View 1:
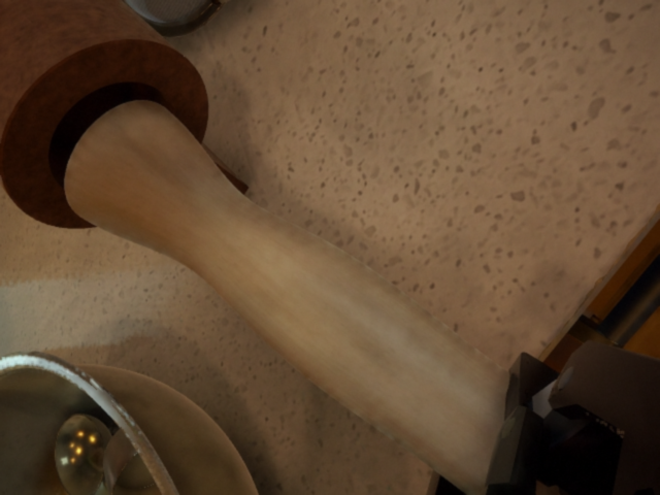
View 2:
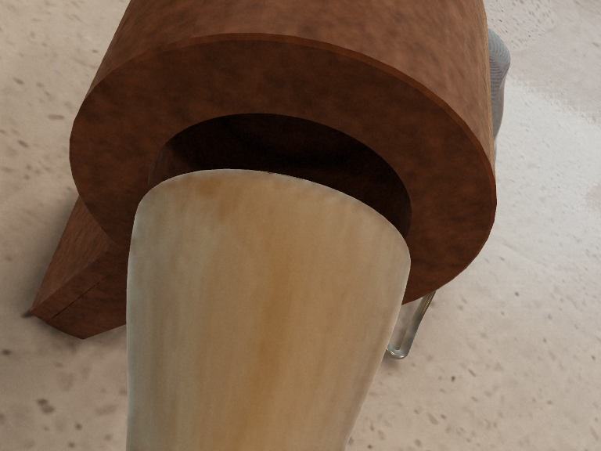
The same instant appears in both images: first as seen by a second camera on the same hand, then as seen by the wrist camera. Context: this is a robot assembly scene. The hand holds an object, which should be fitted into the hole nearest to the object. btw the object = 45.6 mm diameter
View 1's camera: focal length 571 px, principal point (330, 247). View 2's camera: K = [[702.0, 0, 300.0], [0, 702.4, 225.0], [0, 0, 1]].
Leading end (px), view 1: (117, 157)
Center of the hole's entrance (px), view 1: (117, 143)
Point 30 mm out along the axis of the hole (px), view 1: (165, 195)
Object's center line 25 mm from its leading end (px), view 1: (171, 197)
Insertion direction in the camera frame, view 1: [-0.66, -0.63, 0.40]
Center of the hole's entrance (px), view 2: (278, 210)
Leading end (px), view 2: (275, 229)
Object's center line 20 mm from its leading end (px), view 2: (252, 343)
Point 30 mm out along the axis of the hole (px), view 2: (249, 361)
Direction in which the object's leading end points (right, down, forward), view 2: [0.16, -0.89, 0.43]
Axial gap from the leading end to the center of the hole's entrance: 7 mm
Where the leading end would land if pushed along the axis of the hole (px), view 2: (281, 197)
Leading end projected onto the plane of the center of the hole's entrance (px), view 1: (106, 146)
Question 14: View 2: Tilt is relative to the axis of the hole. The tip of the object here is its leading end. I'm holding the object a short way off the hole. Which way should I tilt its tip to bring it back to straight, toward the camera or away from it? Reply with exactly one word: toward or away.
away
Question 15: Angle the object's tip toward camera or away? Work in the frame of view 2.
away
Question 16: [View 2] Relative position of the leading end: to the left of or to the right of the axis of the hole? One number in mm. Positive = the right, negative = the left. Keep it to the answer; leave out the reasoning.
0
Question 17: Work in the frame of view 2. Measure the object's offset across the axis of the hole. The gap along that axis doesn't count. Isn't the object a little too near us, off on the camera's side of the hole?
Yes
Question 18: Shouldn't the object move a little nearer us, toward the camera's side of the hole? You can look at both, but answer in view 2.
No
